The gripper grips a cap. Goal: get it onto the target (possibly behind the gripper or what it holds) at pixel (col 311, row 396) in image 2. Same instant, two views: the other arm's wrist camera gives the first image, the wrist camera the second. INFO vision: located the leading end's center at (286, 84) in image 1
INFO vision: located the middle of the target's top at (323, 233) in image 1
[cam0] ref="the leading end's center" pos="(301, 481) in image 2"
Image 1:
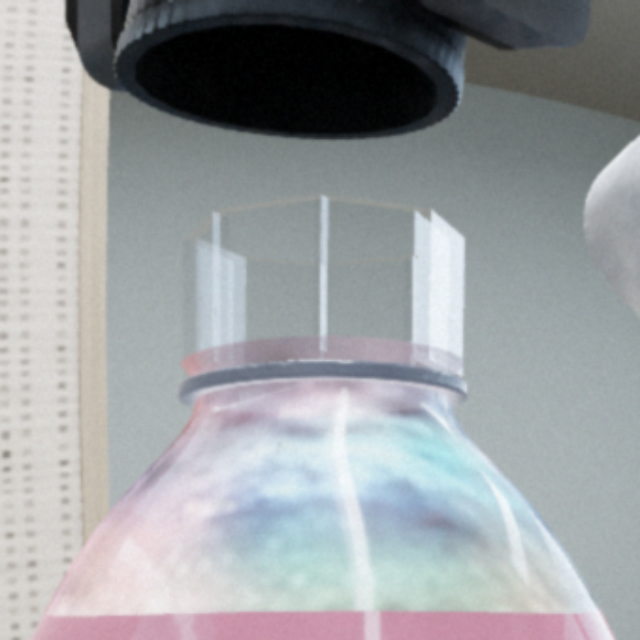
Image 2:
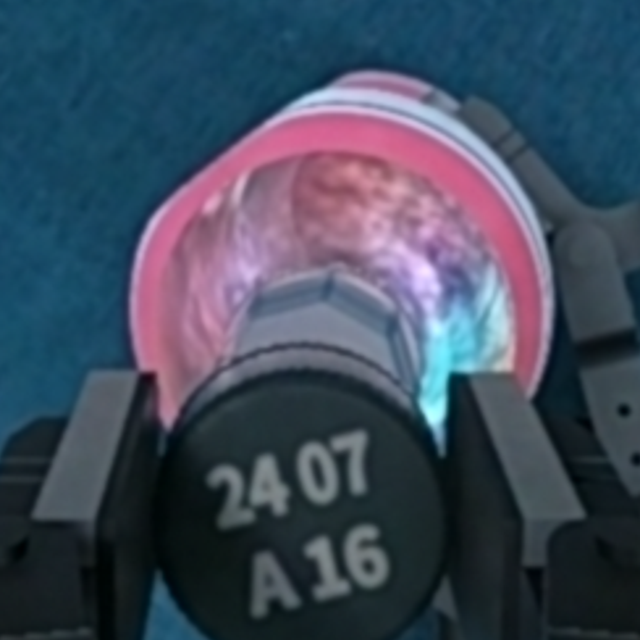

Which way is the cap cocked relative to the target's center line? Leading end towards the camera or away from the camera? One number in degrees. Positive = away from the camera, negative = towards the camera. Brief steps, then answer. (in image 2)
If it were straight, the cap would be seen about 18° from end-on
It's seen about 13° from end-on
Its rear end leans 18 - 13 = 5° towards the camera, so its leading end points away from the camera
Final answer: 5

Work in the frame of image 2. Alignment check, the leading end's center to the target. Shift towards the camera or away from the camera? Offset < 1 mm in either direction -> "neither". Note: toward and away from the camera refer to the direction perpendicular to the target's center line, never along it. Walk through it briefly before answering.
Image 2: leading end at (301, 481), target at (311, 396)
Image 1: leading end at (286, 84), target at (323, 233)
Let g be the gap along the axis, d the offset away from image 2's camera, and s the offset to the right in image 2
s ≈ 1.5 mm
In image 2 it looks 9.0 mm out along the axis: 0.25 g + 0.97 d - 0.02 s = 9.0
In image 1 it looks 16.0 mm out along the axis: 0.96 g + 0.17 d + 0.24 s = 16.0
Solving: g = 15.3 mm, d = 5.4 mm
Final answer: towards

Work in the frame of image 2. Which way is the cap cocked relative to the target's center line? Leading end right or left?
left
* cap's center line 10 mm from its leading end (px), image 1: (301, 3)
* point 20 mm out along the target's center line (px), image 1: (325, 63)
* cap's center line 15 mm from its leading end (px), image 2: (303, 515)
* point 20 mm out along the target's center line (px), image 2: (297, 443)
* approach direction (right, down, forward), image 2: [0.07, -0.06, 1.00]
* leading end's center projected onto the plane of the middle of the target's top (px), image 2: (311, 442)
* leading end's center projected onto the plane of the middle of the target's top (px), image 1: (283, 221)
